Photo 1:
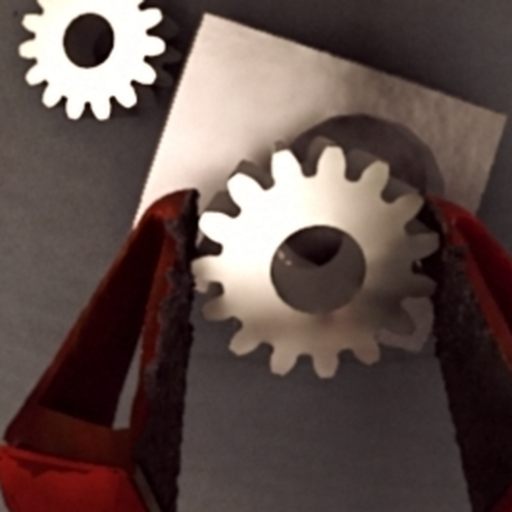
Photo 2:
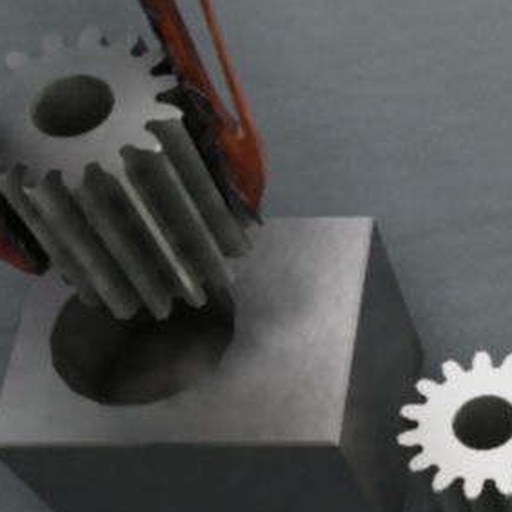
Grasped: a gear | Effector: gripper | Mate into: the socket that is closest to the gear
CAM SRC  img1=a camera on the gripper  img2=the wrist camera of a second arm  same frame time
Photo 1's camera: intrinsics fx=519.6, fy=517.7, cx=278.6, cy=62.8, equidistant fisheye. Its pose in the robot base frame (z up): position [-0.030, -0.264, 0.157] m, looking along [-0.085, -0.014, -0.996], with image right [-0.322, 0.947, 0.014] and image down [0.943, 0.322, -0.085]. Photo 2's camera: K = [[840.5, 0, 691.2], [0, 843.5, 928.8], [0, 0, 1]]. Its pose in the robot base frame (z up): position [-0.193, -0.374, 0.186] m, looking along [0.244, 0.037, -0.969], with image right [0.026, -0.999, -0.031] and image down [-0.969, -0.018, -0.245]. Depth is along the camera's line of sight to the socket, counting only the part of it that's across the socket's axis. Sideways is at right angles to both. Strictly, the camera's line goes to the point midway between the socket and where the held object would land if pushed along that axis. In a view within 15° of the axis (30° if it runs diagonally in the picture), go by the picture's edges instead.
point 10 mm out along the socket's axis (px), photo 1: [365, 212]
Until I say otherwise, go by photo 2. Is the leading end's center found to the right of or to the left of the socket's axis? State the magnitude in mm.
13.5 mm right
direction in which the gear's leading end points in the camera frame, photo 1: [-0.01, 0.09, 1.00]
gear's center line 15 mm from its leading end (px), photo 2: [111, 167]
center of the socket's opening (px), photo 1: [358, 203]
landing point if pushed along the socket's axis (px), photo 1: [303, 221]
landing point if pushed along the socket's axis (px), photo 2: [194, 301]
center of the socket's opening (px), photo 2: [142, 329]
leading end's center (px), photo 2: [159, 244]
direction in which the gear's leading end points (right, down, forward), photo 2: [0.03, 0.24, 0.97]
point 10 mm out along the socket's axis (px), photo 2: [112, 286]
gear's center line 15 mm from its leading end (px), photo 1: [313, 253]
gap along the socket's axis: 12.8 mm
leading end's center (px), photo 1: [307, 235]
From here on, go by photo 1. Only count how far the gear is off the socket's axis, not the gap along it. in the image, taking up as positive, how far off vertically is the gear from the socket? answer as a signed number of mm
-4.1 mm
